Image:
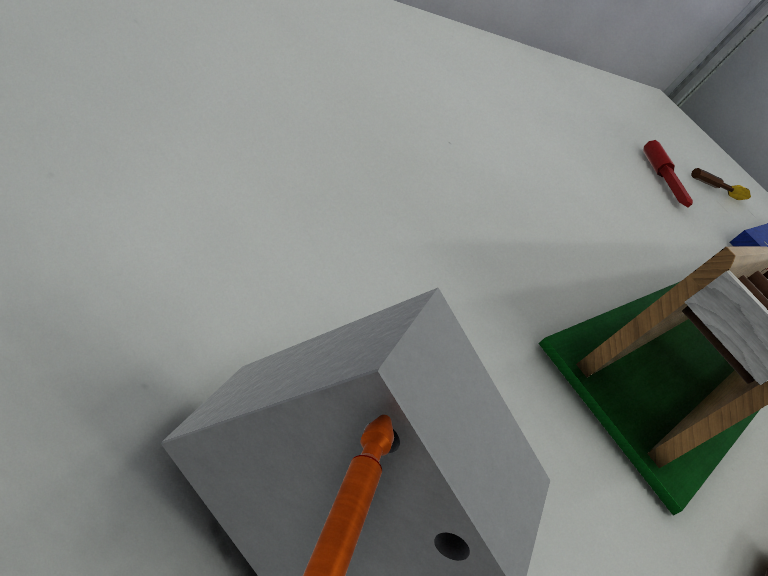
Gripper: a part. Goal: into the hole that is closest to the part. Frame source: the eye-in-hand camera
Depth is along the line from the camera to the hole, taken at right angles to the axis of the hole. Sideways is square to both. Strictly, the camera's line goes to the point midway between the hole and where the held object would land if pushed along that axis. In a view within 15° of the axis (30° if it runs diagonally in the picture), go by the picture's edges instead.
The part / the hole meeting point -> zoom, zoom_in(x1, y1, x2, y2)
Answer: zoom_in(250, 320, 500, 570)
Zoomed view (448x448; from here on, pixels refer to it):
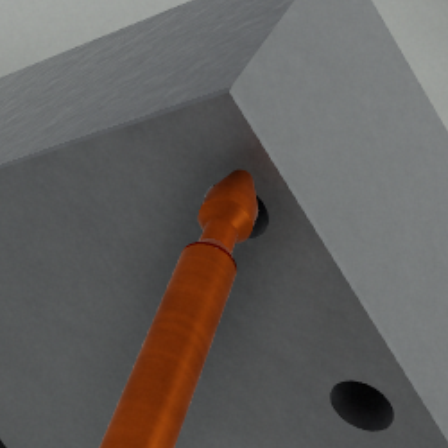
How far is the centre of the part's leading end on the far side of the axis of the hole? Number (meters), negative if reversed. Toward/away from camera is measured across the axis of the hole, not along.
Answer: -0.0060
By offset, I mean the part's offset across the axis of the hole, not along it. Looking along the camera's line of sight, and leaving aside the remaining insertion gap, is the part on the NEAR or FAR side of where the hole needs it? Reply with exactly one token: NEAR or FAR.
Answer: NEAR
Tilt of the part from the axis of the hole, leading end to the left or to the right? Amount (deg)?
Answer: left, 8°
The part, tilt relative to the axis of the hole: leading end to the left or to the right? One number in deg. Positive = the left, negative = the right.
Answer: 8
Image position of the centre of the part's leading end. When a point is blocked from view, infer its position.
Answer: (242, 176)
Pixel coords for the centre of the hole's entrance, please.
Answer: (236, 210)
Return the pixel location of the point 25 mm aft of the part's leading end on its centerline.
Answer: (158, 393)
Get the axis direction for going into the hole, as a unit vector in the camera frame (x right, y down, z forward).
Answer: [0.39, -0.43, 0.81]
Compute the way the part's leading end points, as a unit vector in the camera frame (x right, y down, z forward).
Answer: [0.25, -0.47, 0.85]
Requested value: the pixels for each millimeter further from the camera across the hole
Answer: 7.2
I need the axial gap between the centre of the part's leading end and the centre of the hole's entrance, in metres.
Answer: 0.0016 m
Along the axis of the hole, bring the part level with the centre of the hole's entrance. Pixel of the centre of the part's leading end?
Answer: (249, 166)
